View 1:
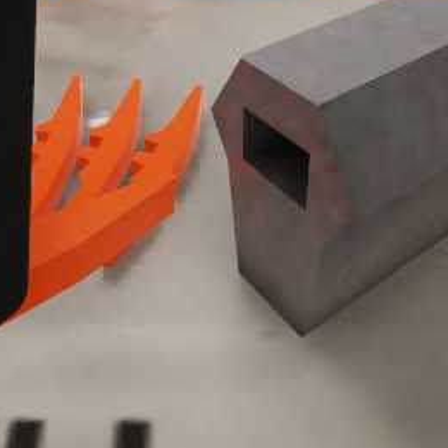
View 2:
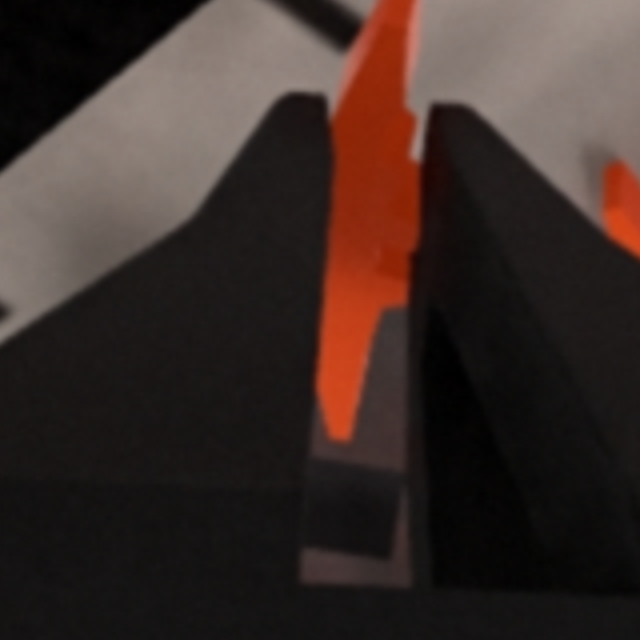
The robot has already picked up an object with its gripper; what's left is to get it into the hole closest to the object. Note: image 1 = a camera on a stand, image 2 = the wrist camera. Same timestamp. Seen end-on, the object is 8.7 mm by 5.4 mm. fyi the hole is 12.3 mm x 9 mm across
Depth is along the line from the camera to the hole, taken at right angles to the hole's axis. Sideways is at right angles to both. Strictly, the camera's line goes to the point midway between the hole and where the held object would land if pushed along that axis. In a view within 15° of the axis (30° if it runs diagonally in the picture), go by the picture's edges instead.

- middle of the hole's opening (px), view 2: [324, 504]

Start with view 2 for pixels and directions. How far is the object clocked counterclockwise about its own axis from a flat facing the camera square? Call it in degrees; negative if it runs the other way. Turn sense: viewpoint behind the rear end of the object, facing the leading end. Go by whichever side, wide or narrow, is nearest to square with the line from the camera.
-3
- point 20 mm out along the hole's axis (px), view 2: [349, 355]
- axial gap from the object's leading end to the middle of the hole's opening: 16 mm
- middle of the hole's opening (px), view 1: [273, 156]

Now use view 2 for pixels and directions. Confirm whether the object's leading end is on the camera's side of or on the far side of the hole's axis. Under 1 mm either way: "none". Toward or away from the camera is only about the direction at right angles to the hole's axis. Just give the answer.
camera's side

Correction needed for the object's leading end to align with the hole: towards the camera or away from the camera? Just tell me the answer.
away

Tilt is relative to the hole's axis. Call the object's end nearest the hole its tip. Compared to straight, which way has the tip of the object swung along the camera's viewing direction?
Away from the camera
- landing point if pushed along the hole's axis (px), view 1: [272, 143]
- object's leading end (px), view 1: [172, 191]
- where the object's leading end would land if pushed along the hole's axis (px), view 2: [324, 525]

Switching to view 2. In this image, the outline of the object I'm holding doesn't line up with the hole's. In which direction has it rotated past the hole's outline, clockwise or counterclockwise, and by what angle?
Clockwise, 3°.
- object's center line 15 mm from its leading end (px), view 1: [56, 241]
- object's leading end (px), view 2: [344, 410]

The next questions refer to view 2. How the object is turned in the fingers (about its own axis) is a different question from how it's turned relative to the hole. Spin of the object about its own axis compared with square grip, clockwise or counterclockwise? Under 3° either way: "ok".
clockwise
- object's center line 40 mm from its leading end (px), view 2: [398, 78]

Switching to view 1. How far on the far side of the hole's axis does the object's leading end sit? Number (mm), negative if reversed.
-1

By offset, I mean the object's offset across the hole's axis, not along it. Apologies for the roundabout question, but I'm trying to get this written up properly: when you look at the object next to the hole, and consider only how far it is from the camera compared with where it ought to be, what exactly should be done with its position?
Move it farther from the camera
